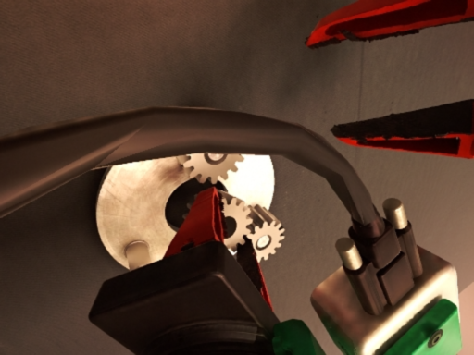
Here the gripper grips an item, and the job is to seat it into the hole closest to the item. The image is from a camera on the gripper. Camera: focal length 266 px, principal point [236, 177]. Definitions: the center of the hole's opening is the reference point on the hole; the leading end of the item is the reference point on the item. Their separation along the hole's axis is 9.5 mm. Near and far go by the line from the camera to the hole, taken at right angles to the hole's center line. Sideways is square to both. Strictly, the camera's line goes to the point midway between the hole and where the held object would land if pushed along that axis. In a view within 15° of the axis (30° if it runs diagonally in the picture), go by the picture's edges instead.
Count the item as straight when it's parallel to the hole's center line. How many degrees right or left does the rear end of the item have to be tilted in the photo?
11° left.

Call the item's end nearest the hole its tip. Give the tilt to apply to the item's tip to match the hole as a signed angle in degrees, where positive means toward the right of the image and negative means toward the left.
+11°

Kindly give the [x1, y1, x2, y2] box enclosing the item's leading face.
[182, 188, 233, 242]

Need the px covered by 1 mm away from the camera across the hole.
1.0

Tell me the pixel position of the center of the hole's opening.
[198, 207]

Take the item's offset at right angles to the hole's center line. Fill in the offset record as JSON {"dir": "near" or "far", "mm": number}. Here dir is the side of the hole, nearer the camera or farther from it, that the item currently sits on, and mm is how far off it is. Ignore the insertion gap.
{"dir": "far", "mm": 5.0}

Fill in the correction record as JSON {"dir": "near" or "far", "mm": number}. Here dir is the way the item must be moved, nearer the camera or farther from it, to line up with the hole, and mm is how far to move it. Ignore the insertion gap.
{"dir": "near", "mm": 5.0}

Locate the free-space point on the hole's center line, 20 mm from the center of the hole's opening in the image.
[208, 221]

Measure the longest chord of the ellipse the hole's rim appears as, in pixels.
68 px

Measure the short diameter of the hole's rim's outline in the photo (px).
53 px

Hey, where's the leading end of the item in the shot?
[209, 215]

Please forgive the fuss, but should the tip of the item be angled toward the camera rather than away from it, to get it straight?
Yes

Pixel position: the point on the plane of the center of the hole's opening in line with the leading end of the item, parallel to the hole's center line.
[204, 209]
